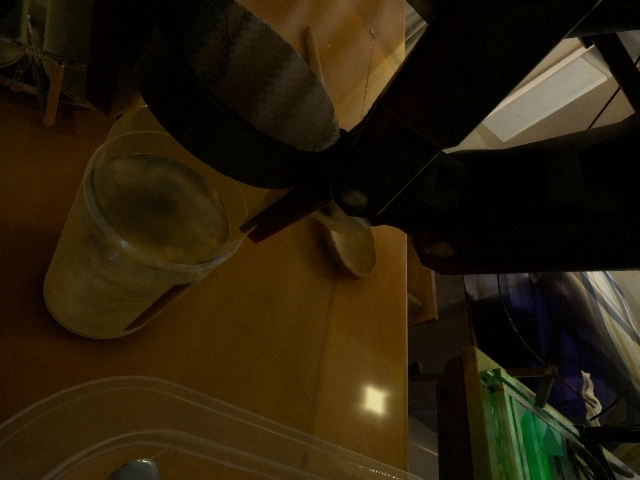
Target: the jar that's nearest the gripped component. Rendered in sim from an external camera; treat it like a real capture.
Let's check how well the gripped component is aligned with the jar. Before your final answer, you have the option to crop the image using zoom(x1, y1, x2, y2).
zoom(0, 10, 380, 390)
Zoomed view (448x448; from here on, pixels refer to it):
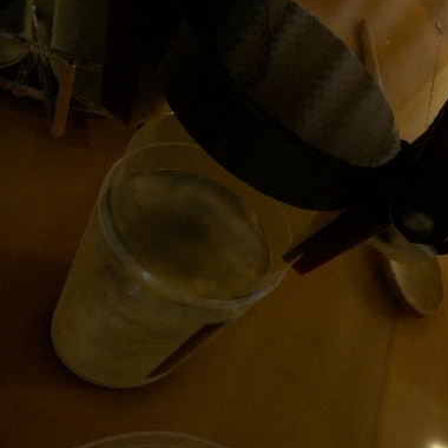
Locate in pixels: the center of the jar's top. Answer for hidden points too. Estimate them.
[233, 190]
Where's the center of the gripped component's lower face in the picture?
[278, 118]
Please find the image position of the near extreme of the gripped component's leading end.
[233, 177]
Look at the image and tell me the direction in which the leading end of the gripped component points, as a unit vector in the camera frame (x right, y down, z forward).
[-0.65, 0.47, 0.59]
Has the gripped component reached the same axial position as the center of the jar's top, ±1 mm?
no
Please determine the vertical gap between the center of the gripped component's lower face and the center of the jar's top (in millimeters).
15.1
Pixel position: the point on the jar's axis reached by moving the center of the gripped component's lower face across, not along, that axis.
[267, 144]
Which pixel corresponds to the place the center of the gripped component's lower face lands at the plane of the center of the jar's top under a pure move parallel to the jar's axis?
[245, 163]
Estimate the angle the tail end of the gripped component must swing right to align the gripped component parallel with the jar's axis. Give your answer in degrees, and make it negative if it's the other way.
0
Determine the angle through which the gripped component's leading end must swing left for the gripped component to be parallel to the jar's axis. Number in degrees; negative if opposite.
0
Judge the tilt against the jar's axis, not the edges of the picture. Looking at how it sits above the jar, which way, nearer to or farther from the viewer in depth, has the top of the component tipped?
Away from the viewer
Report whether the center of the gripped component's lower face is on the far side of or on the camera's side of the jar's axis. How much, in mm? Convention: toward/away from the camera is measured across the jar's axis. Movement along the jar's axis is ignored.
8.7 mm to the far side
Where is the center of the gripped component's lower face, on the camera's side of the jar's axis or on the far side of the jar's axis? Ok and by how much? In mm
8.7 mm to the far side
